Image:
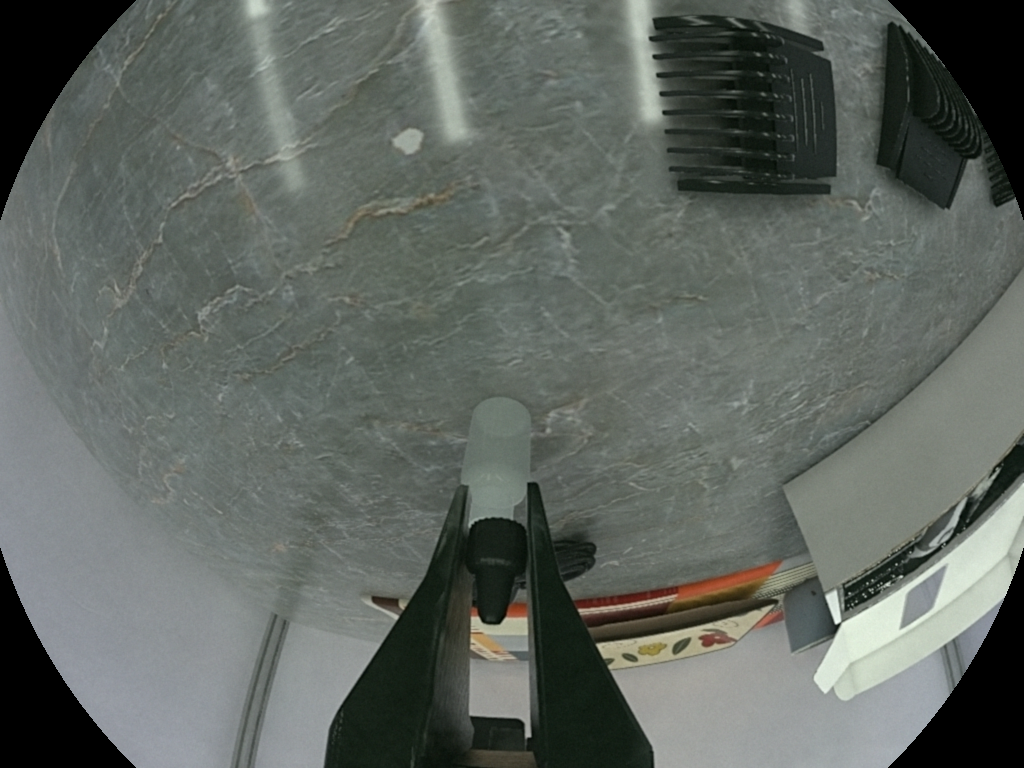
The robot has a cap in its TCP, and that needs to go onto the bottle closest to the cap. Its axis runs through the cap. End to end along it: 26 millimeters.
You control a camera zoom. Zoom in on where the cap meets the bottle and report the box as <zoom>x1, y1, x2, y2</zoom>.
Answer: <zoom>370, 450, 560, 640</zoom>
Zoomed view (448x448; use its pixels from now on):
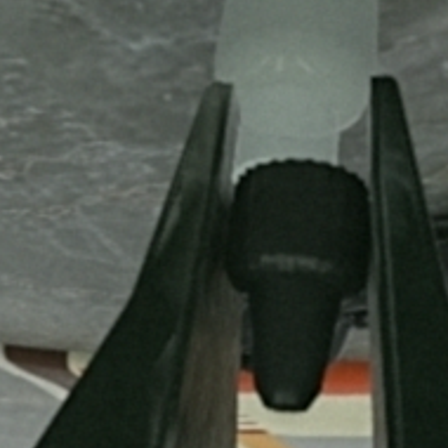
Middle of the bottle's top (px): x=284, y=183
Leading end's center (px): x=302, y=190
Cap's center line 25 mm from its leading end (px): x=286, y=403
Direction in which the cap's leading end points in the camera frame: [0.05, -0.63, 0.77]
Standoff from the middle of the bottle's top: 1 mm
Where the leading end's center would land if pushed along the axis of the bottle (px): x=303, y=184

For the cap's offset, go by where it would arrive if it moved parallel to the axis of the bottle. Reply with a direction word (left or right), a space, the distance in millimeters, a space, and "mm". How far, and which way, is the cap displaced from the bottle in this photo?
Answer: right 2 mm

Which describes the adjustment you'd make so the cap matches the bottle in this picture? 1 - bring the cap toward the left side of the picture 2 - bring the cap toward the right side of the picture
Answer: 1
